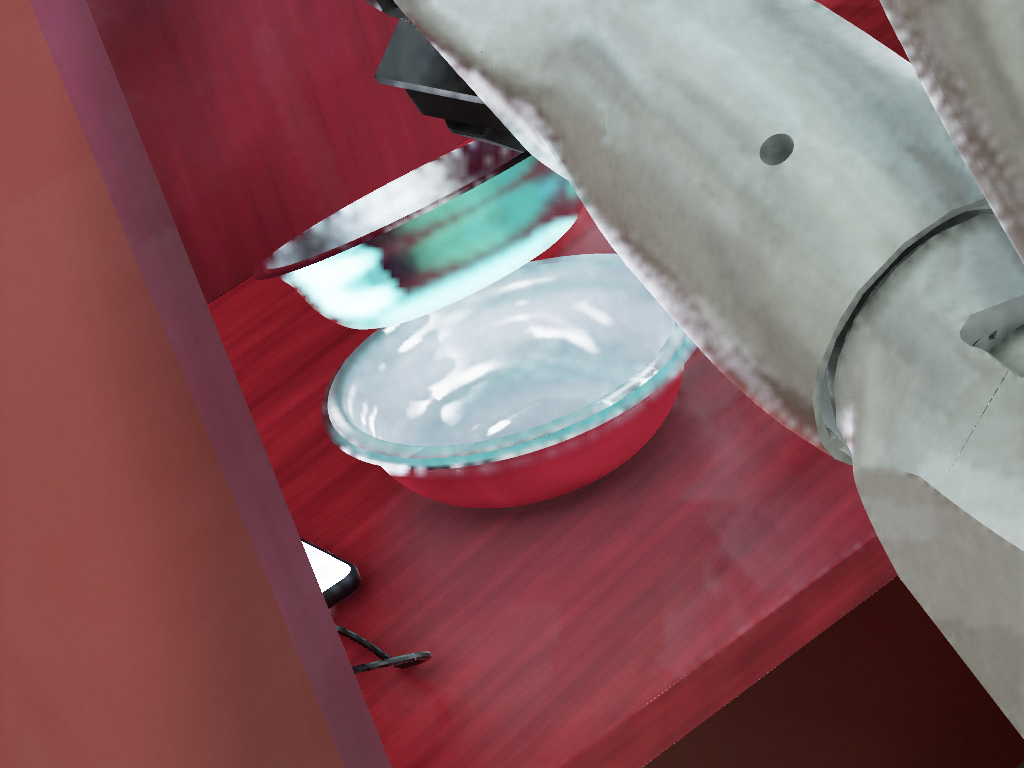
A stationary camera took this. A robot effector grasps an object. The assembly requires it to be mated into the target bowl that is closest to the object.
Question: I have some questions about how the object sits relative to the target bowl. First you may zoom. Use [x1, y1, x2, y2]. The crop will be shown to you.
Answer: [100, 30, 690, 620]
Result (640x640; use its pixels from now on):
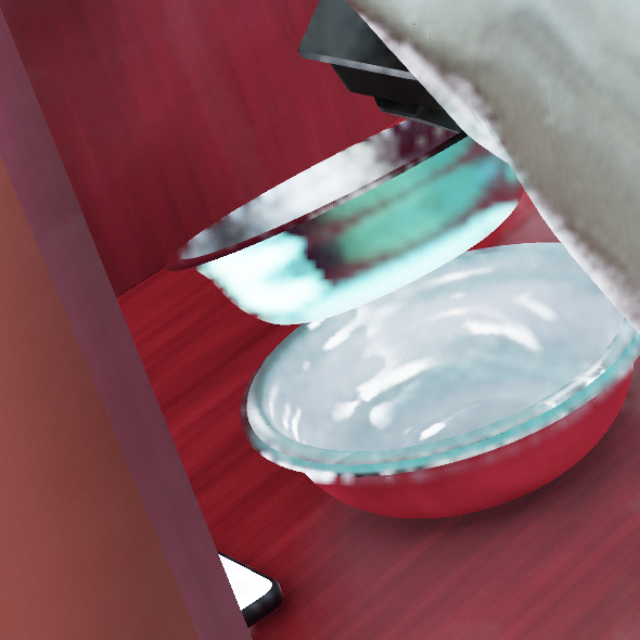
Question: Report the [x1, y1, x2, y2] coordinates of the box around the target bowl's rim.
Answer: [262, 250, 624, 450]
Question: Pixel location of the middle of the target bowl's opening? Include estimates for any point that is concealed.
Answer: (442, 345)
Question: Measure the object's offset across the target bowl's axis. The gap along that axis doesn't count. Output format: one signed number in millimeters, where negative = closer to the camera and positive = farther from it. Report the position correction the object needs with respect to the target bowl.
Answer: -5.2
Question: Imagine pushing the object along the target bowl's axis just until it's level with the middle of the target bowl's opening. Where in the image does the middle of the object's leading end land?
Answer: (427, 344)
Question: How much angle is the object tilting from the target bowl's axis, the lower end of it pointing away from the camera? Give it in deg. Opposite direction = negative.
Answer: -15.9
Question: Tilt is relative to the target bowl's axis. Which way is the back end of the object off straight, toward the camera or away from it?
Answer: Away from the camera, by 15.9°.
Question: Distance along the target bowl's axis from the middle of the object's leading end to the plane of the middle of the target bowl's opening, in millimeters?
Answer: 38.0 mm
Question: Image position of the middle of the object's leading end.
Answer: (401, 268)
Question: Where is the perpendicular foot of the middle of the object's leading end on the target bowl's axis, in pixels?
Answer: (416, 268)
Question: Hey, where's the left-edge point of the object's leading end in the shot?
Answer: (292, 323)
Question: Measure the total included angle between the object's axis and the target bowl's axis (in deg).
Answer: 17.8°
